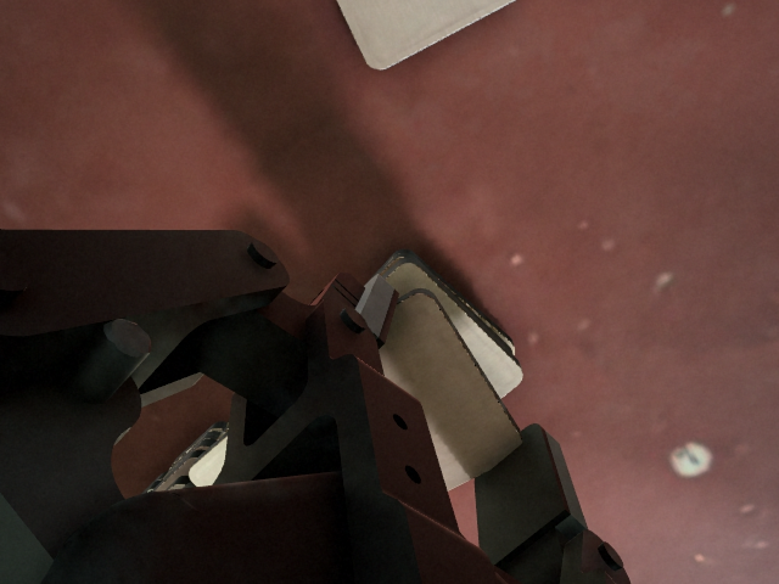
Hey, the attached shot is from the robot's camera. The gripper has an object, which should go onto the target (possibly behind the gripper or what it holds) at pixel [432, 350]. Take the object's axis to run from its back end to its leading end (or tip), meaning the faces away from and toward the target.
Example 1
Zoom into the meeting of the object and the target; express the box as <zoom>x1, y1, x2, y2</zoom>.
<zoom>240, 194, 630, 584</zoom>
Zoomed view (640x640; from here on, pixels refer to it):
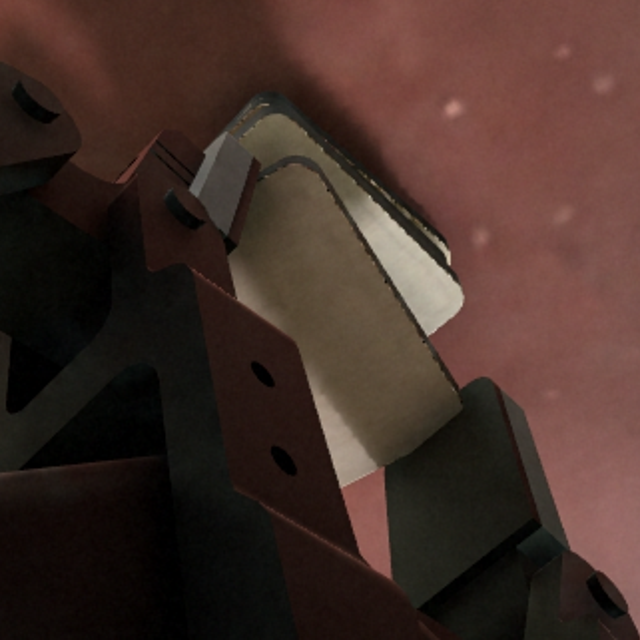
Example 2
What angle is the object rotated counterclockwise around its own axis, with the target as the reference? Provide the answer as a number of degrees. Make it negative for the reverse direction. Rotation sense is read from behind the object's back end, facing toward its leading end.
-13
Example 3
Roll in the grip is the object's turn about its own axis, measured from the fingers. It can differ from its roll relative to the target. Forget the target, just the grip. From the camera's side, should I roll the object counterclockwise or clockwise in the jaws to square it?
counterclockwise
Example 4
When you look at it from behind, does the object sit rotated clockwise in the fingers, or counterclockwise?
clockwise
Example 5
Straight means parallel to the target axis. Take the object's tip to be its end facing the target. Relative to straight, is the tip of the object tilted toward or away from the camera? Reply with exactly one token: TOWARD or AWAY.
AWAY
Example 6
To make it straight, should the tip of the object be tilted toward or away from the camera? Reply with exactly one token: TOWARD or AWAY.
TOWARD
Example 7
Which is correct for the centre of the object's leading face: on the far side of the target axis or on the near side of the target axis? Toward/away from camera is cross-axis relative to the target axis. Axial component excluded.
far side
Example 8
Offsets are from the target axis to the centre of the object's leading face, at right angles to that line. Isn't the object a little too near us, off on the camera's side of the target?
No
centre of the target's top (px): [315, 258]
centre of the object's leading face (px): [308, 323]
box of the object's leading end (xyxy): [142, 144, 471, 486]
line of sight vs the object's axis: 25°
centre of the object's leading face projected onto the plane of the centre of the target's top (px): [312, 262]
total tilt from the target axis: 3°
